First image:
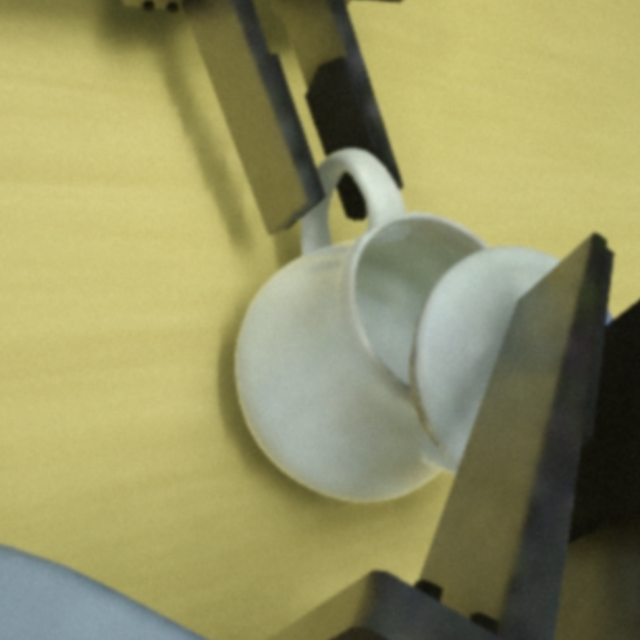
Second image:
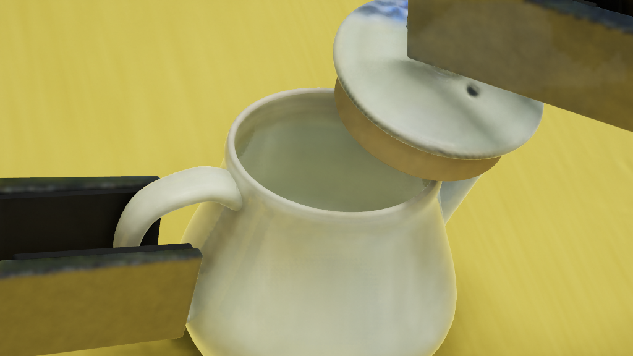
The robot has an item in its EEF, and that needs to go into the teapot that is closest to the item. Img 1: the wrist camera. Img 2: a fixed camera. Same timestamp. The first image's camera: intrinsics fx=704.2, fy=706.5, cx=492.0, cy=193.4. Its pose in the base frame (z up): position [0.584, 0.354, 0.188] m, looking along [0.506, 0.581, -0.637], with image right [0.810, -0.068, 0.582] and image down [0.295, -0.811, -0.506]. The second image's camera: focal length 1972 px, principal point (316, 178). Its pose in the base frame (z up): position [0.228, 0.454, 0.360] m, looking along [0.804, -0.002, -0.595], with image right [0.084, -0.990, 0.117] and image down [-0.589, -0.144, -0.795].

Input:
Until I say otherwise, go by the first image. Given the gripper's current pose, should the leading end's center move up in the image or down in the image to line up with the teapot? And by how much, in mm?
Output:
24.4 mm up

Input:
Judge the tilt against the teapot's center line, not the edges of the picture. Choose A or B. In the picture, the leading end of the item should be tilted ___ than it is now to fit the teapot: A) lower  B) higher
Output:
A

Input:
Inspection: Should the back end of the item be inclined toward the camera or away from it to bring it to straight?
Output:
The back end should be inclined 13° away from the camera.

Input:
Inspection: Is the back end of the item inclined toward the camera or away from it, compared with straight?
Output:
The back end is inclined 13° toward the camera.

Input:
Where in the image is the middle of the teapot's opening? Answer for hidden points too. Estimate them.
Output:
(445, 304)

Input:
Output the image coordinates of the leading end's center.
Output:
(498, 374)

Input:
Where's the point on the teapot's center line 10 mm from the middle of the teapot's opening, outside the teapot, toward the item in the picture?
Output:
(465, 289)

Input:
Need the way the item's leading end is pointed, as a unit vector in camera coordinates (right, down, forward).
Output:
[-0.46, 0.38, 0.80]

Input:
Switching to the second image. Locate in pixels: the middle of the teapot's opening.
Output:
(335, 148)

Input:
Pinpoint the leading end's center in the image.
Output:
(420, 113)

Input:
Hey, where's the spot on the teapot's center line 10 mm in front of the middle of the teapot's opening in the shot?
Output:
(340, 119)

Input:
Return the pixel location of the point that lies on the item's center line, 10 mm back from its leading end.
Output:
(432, 89)

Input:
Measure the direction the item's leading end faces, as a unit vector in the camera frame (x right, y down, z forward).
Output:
[-0.29, 0.66, 0.69]

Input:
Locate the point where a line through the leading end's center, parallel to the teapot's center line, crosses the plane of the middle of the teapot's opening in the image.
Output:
(416, 139)

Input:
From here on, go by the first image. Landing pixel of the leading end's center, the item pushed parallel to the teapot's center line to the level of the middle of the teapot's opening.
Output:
(479, 385)
